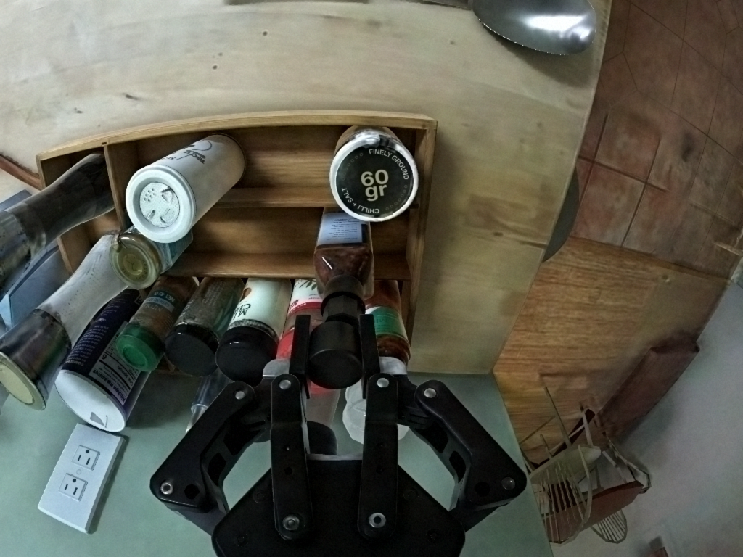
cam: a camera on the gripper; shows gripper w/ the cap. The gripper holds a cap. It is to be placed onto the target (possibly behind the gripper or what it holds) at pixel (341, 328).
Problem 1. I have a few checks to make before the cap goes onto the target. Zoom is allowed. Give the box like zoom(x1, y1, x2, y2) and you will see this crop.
zoom(260, 260, 400, 400)
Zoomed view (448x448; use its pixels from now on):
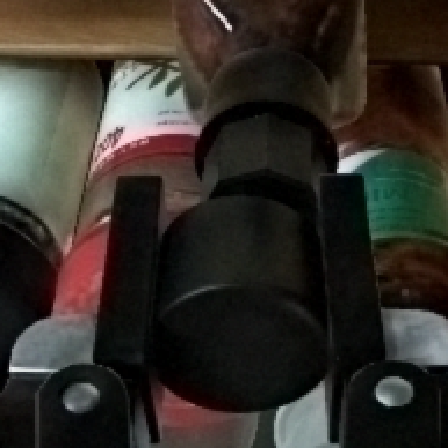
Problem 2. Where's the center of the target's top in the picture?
[262, 219]
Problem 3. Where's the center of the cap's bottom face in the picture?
[241, 261]
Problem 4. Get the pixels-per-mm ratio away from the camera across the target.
4.6
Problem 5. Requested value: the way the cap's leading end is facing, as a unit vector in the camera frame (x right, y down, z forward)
[-0.08, -0.51, 0.86]
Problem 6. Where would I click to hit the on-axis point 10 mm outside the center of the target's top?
[261, 258]
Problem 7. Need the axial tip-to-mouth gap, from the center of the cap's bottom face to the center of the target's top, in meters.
0.0150 m
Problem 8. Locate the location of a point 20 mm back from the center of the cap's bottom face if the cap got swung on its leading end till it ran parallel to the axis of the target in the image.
[236, 355]
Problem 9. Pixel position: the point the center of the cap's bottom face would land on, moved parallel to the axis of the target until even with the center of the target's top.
[244, 200]
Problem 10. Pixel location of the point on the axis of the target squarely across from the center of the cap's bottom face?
[260, 280]
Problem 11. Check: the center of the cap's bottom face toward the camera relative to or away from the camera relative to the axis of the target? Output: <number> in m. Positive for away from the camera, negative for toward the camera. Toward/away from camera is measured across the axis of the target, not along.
-0.0039
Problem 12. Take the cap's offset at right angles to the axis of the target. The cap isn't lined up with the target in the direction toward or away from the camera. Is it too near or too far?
Too near
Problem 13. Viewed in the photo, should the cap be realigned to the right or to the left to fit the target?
Right
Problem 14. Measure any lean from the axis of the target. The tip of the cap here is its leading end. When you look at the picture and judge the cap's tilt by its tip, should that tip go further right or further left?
The tip should go further right.
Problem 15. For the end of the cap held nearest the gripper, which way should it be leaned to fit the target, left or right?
left
